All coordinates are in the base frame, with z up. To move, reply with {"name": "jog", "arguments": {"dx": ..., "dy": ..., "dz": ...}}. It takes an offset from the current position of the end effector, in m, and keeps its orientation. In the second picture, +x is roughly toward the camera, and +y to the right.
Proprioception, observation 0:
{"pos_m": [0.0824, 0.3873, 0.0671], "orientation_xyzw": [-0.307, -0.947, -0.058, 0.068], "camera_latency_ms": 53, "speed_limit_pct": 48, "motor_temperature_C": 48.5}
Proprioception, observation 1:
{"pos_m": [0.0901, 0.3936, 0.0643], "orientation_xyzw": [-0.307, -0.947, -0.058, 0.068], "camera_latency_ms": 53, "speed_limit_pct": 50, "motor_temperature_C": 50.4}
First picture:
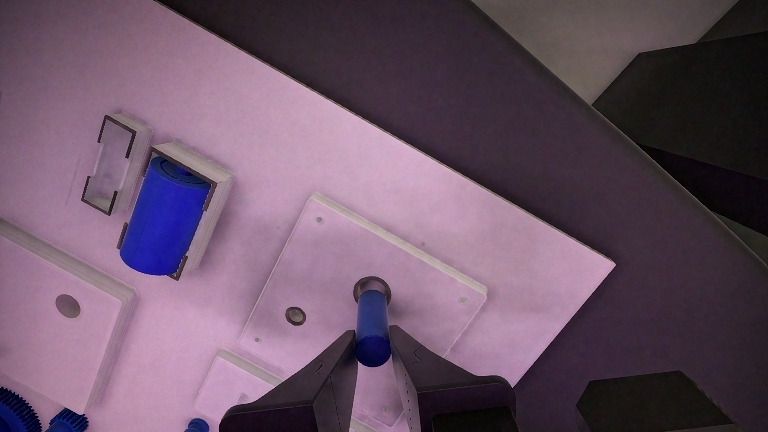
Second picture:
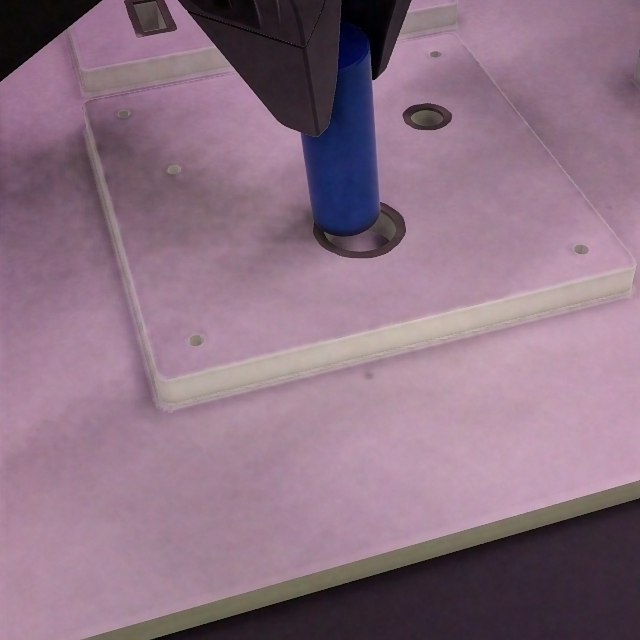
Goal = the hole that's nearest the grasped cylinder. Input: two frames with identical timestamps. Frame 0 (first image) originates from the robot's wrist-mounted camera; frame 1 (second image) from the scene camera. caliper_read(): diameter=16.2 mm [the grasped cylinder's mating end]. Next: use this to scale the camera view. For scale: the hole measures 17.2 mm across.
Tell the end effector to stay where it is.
{"name": "jog", "arguments": {"dx": 0.0000, "dy": 0.0000, "dz": 0.0000}}
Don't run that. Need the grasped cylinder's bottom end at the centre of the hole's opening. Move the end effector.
{"name": "jog", "arguments": {"dx": 0.0021, "dy": 0.0032, "dz": -0.0031}}
